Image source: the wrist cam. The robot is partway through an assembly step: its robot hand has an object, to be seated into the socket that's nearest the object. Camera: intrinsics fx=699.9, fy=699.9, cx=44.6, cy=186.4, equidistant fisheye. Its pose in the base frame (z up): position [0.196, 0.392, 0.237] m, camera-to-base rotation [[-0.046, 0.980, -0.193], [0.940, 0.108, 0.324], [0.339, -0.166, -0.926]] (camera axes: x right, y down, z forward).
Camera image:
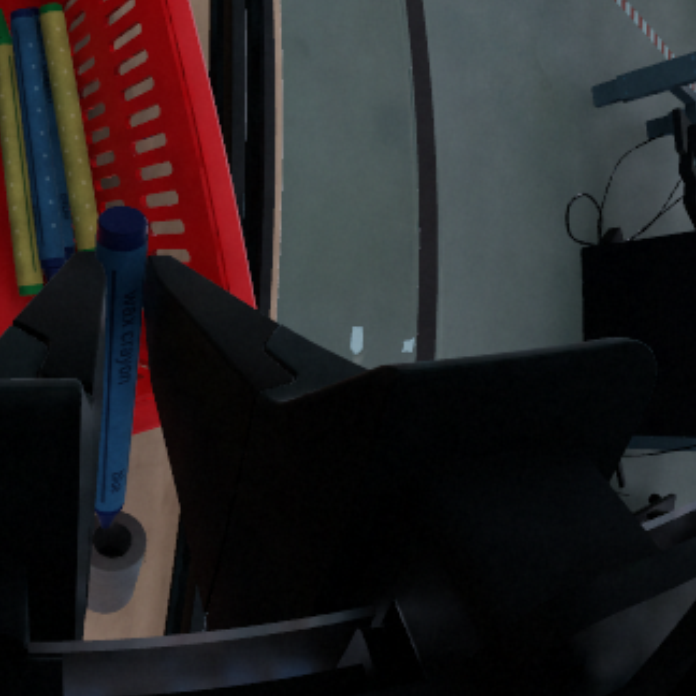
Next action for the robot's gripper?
Swing the object's tail end 6° towards the camera, pivoting on its leading end. Shift the object 2.2 mm right and 2.8 mm towards the camera. Then push it straight in.
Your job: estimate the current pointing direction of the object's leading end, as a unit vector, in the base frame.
[0.71, 0.30, -0.64]
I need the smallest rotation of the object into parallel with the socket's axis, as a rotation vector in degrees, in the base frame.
[-1, 6, 2]
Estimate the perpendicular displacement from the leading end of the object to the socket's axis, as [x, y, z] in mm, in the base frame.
[2.3, 1.0, 2.5]
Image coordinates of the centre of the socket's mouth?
(112, 539)
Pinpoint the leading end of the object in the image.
(105, 526)
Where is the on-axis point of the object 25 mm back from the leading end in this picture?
(109, 471)
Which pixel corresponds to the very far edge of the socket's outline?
(114, 522)
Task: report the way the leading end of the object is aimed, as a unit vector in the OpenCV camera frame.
[0.03, 0.83, 0.55]
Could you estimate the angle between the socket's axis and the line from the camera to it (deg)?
22
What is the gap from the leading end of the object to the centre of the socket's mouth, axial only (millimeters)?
1.8
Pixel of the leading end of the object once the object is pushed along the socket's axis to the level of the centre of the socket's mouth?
(105, 528)
